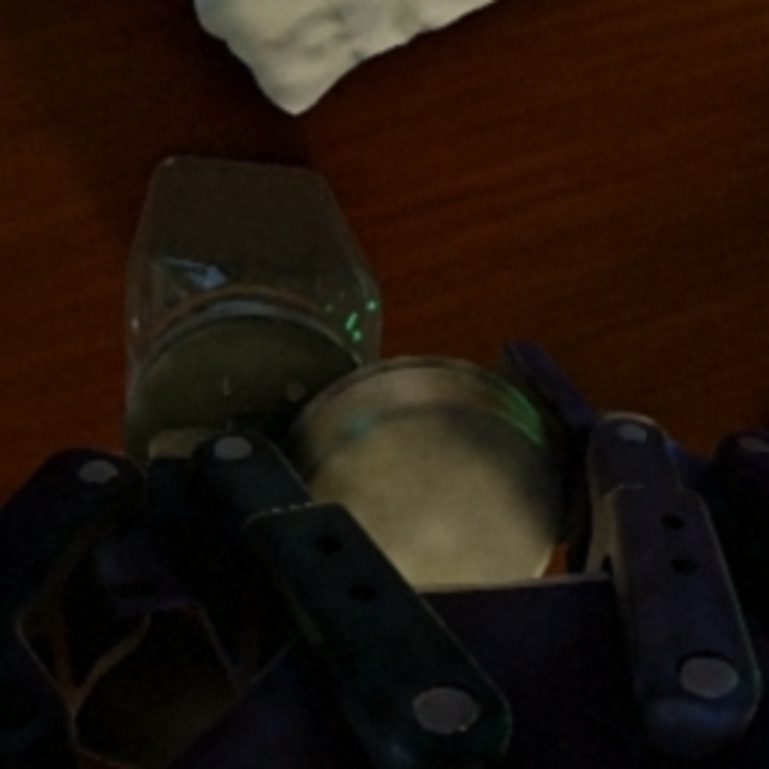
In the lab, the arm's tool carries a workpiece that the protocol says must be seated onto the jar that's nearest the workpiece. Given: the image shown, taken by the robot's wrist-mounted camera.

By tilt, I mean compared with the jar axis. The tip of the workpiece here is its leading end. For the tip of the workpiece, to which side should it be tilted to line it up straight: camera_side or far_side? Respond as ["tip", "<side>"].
["tip", "far_side"]
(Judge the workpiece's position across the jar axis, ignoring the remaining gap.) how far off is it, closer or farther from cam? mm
farther, 14 mm
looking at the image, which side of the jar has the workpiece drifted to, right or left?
right
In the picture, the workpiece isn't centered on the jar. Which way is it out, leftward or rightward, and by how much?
Rightward, 22 mm
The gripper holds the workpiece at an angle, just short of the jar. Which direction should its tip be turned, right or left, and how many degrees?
Left, 2 degrees
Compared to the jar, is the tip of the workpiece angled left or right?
Right.
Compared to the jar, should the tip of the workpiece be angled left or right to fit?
Left.
